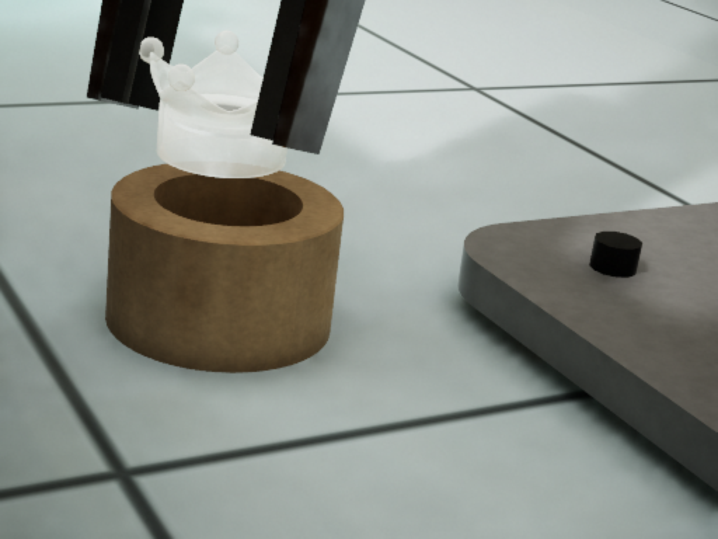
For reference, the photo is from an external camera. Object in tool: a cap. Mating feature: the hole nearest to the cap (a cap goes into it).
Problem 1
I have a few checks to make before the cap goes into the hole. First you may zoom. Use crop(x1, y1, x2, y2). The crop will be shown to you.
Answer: crop(20, 0, 360, 340)
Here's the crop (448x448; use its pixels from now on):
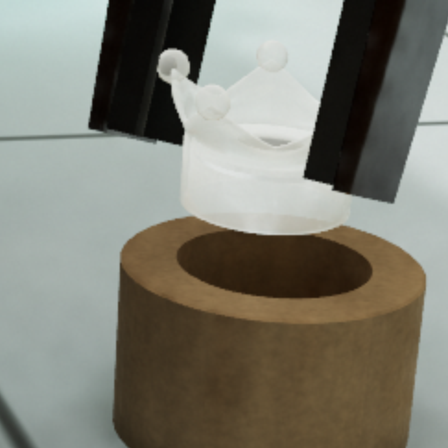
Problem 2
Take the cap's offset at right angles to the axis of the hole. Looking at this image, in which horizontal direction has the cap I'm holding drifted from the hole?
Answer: To the left.
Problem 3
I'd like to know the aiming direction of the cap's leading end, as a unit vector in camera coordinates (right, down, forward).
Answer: [-0.12, 0.91, 0.39]
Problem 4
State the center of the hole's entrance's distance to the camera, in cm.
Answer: 41.9 cm
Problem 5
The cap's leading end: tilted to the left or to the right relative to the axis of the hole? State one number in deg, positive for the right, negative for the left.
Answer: 0
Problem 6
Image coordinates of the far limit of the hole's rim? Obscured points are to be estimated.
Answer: (277, 229)
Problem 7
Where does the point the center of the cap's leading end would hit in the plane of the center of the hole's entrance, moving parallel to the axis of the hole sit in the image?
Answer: (260, 262)
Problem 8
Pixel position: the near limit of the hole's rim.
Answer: (272, 297)
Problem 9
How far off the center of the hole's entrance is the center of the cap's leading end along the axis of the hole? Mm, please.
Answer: 14 mm
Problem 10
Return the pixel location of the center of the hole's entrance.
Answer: (275, 262)
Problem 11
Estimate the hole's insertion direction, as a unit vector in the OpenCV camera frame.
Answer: [-0.11, 0.92, 0.38]
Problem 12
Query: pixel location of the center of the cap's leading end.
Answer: (265, 206)
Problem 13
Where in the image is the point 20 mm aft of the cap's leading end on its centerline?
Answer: (272, 120)
